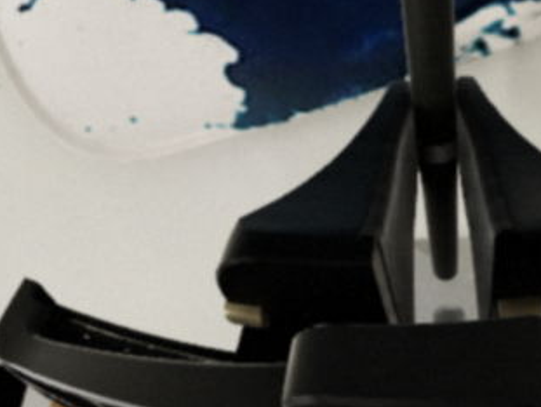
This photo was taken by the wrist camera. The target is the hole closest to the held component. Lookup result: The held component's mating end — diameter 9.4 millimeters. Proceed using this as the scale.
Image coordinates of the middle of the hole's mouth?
(449, 317)
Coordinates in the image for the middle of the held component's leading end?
(445, 276)
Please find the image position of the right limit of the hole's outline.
(465, 316)
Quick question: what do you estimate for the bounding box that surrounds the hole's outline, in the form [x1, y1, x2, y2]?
[432, 304, 465, 330]
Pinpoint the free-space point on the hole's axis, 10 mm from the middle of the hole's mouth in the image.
(448, 304)
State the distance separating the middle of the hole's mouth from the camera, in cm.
18.3 cm
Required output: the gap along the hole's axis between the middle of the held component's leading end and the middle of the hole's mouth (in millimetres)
33
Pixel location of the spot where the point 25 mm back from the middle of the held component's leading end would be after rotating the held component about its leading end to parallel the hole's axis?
(443, 228)
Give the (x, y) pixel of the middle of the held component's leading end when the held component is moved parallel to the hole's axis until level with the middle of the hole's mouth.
(448, 322)
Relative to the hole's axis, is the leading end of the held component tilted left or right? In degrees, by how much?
1° right
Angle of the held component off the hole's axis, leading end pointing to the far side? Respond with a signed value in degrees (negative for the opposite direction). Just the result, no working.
+1
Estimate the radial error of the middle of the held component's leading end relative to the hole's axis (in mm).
3
